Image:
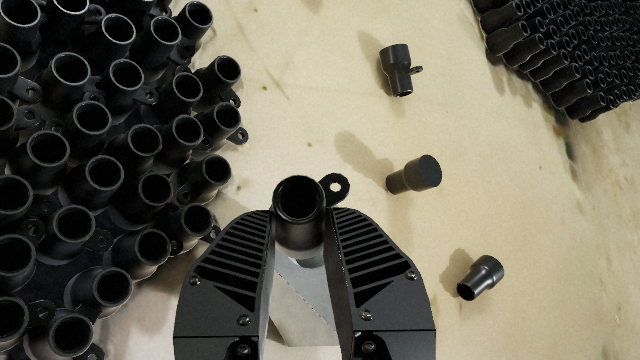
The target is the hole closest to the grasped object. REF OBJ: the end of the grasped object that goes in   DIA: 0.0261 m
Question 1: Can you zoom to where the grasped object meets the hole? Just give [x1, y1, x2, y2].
[210, 190, 340, 320]
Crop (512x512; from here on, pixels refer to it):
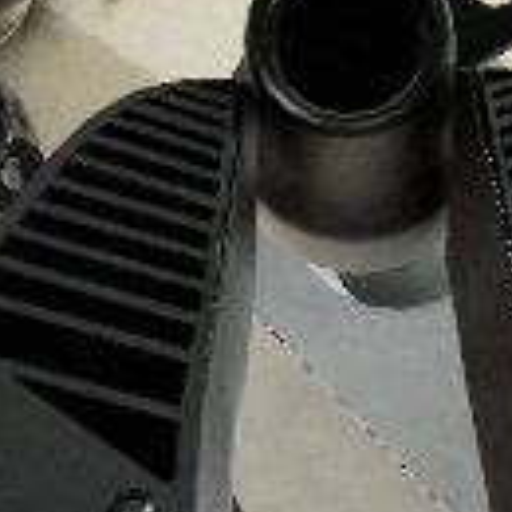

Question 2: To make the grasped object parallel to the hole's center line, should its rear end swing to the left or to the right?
left

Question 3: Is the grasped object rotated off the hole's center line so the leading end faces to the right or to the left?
left

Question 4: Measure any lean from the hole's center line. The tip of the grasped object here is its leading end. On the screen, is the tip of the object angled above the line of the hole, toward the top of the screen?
No

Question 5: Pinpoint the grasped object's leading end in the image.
(358, 151)

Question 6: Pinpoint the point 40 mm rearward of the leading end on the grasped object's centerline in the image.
(348, 38)

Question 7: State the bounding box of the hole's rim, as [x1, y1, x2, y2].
[290, 86, 509, 308]

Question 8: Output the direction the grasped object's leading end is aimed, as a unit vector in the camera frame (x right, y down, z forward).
[-0.01, 0.34, 0.94]

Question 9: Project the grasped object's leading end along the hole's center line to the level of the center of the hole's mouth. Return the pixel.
(405, 197)

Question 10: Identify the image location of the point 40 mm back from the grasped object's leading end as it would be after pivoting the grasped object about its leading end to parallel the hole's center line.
(281, 75)

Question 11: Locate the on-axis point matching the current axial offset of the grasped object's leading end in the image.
(351, 149)

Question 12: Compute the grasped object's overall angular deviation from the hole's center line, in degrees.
9.5°
